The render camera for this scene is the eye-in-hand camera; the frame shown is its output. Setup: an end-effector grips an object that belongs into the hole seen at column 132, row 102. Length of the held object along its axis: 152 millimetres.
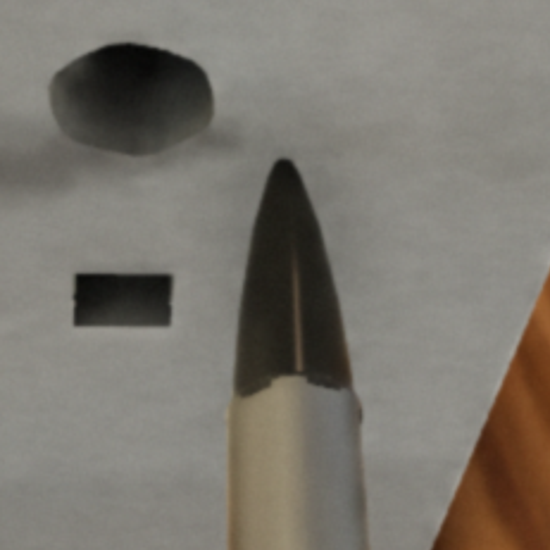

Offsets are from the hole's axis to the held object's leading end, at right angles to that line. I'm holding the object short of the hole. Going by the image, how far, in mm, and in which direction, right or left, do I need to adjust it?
10.5 mm, left
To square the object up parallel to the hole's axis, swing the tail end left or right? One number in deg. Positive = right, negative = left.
+1
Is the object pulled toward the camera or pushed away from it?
pushed
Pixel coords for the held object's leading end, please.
(283, 164)
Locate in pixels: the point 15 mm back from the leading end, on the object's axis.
(291, 359)
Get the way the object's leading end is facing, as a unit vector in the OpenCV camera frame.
[-0.05, -0.70, 0.71]
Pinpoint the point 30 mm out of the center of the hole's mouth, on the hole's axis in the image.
(115, 531)
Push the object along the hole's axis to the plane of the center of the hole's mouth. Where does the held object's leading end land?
(281, 127)
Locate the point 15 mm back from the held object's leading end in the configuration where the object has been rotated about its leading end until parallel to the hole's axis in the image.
(294, 359)
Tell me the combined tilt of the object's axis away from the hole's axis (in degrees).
1
